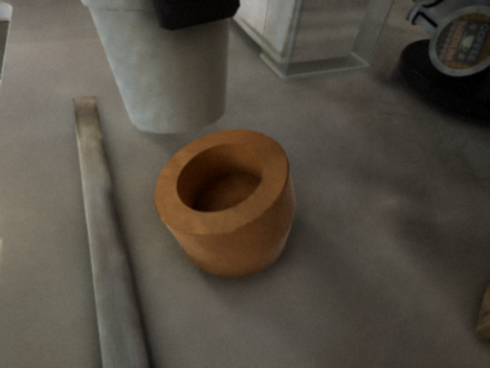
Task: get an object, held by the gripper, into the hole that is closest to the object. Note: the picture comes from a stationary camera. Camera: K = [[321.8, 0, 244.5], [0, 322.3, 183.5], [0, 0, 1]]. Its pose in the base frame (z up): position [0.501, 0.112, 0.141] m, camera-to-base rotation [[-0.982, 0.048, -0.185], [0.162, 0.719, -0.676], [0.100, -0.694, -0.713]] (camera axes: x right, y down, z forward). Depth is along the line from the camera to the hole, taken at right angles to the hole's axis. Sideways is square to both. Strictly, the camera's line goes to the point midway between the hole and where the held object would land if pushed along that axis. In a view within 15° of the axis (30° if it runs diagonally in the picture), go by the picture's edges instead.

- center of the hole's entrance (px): (219, 175)
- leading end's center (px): (179, 111)
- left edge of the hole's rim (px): (177, 194)
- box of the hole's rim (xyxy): [176, 143, 263, 212]
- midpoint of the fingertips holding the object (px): (166, 19)
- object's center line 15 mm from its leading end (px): (173, 72)
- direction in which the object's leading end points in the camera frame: [0.02, 0.79, 0.61]
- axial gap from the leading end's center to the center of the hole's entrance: 35 mm
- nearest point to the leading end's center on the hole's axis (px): (191, 113)
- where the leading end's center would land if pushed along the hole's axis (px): (208, 172)
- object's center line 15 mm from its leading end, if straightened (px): (163, 77)
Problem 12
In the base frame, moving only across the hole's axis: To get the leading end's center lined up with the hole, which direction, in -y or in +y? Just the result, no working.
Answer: +y
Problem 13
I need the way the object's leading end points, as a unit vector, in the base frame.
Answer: [-0.10, 0.16, -0.98]
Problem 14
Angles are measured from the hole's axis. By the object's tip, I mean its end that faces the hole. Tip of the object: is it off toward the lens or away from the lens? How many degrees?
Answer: Toward the lens, 6°
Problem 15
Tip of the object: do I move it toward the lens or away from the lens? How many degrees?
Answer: Away from the lens, 6°
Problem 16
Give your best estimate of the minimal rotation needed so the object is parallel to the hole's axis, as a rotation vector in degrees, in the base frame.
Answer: [-9, 14, 3]
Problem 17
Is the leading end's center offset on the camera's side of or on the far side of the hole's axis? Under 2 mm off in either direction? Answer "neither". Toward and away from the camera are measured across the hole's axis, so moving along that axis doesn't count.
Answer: far side
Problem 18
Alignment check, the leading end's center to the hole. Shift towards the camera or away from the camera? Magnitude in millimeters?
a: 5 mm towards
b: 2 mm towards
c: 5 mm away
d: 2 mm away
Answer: a
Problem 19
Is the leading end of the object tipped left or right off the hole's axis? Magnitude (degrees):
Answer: 15 degrees left
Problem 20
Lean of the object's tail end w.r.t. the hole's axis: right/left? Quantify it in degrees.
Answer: 15 degrees right
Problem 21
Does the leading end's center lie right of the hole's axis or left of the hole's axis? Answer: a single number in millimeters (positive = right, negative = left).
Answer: -4
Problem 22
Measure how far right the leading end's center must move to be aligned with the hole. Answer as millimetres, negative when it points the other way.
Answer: 4
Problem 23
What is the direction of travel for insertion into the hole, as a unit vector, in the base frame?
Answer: [-0.33, 0.00, -0.94]
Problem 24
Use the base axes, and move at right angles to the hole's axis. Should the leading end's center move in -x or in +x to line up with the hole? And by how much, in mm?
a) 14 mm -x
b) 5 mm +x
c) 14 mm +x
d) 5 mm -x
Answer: d
